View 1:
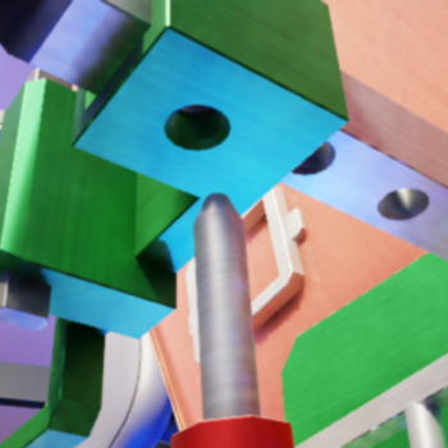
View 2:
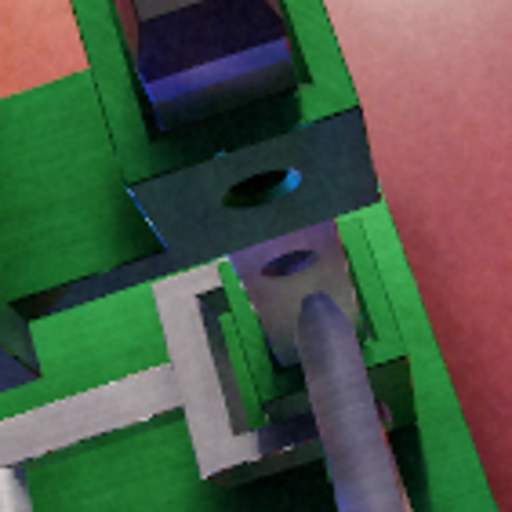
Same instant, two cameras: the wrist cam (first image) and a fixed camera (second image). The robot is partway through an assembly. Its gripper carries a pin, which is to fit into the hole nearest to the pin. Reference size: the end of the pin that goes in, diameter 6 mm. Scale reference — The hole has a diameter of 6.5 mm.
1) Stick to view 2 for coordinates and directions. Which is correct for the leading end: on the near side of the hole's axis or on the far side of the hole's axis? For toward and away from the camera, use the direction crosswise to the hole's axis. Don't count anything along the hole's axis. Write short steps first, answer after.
View 2: leading end at [314, 294], hole at [260, 187]
View 1: leading end at [216, 197], hole at [197, 127]
Let g be the gap along the axis, d the offset away from view 2's camera, and s the offset to the right in view 2
s ≈ 1.7 mm
In view 2 it looks 11.9 mm out along the axis: 0.93 g + 0.36 d = 11.9
In view 1 it looks 2.1 mm across the axis (right is positive): 0.81 d + 0.59 s = 2.1
Solving: g = 12.3 mm, d = 1.4 mm
Answer: far side

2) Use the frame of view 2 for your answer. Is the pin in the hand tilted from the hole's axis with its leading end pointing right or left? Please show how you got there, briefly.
Leading end at [314, 294]
20 mm back along its center line: [366, 490]
If it were straight, that would be at [378, 484]
The difference has a component of 12.6 px left
At about 10.39 px/mm, that's 12.6 / 10.39 = 1.2 mm
Its rear end leans asin(1.2 / 20) = 3° that way, so its leading end points right
Answer: right

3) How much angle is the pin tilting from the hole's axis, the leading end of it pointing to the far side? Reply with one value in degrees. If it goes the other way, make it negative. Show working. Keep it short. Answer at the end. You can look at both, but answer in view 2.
Leading end at [314, 294]
20 mm back along its center line: [366, 490]
If it were straight, that would be at [378, 484]
The difference has a component of 2.4 px to the far side
At about 1.75 px/mm, that's 2.4 / 1.75 = 1.4 mm
Its rear end leans asin(1.4 / 20) = 4° that way, so its leading end points to the near side
Answer: -4

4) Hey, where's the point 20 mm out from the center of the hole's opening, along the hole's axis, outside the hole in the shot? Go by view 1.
[201, 253]

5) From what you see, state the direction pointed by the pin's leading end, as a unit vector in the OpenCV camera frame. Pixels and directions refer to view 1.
[-0.08, -0.85, 0.52]

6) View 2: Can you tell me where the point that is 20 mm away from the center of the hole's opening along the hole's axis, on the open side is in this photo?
[320, 368]

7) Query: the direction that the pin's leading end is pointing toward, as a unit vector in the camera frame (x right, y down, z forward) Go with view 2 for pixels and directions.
[-0.24, -0.92, 0.30]

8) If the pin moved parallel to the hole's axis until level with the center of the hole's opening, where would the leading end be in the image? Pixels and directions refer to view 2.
[277, 186]

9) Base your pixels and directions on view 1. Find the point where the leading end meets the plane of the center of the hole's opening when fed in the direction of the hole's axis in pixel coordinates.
[213, 123]

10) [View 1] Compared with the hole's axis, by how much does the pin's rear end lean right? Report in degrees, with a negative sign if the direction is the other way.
1

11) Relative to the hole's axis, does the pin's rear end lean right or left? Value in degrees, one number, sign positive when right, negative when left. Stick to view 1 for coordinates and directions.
1
